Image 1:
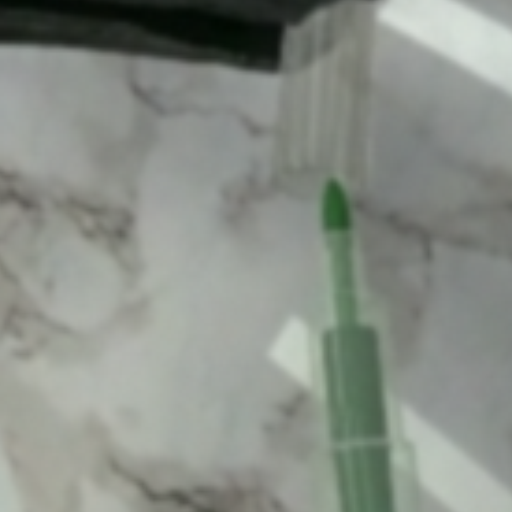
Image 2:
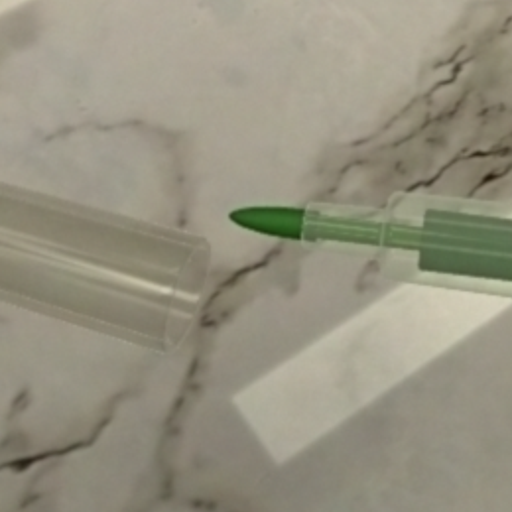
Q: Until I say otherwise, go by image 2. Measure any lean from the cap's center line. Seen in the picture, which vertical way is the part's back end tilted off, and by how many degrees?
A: Up, 10°

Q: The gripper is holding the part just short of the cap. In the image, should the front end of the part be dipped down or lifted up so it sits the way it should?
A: up

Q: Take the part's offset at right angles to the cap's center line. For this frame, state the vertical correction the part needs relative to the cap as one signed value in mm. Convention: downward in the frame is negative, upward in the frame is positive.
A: -7.4 mm

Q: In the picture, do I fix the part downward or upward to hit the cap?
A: Fix it downward in the picture.

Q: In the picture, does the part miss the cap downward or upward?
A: It misses upward in the picture.

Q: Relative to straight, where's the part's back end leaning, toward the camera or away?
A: It's leaning away from the camera.

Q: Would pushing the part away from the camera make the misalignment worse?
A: No
